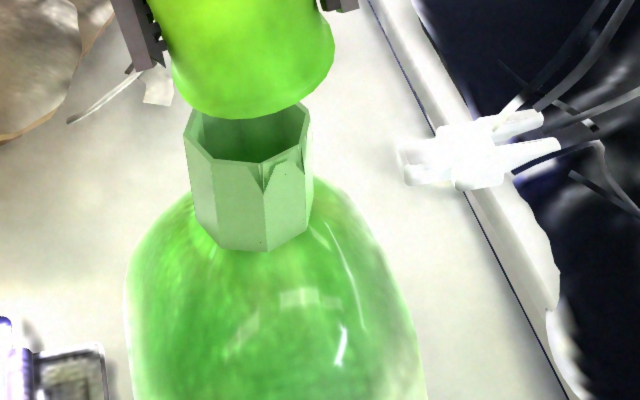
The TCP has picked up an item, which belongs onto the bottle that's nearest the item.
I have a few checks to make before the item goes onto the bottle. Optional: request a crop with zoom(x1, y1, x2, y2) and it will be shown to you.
zoom(140, 0, 400, 260)
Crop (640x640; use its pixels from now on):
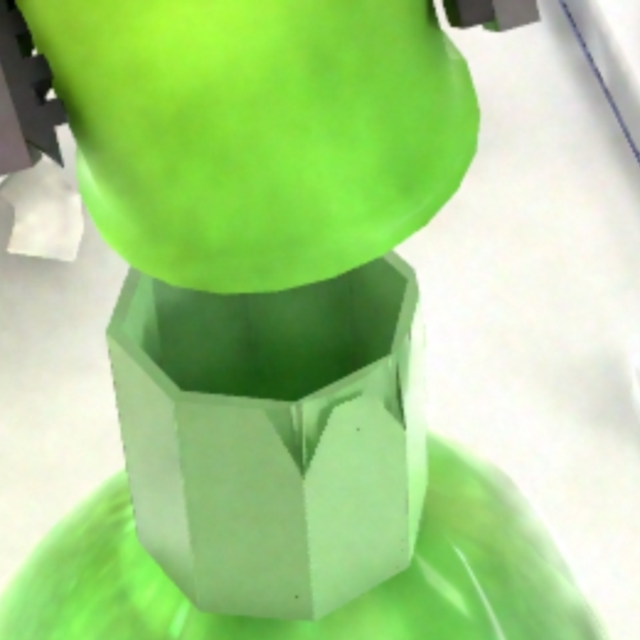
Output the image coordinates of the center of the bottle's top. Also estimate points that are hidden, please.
[265, 303]
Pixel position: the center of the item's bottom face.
[281, 149]
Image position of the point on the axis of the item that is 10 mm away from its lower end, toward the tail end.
[258, 66]
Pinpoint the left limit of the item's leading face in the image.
[81, 187]
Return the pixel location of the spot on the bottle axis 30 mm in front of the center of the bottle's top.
[240, 43]
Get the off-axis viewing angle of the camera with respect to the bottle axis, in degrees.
48.9
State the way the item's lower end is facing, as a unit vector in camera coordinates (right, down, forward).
[0.15, 0.62, 0.77]
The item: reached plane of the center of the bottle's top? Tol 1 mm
no
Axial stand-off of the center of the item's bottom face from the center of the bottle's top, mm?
17.3 mm
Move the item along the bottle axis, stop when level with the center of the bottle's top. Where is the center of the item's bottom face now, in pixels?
[293, 293]
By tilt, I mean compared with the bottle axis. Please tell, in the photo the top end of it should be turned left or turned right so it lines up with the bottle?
right
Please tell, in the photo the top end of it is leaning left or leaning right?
left
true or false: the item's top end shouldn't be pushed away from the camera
false
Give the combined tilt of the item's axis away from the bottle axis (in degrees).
9.1
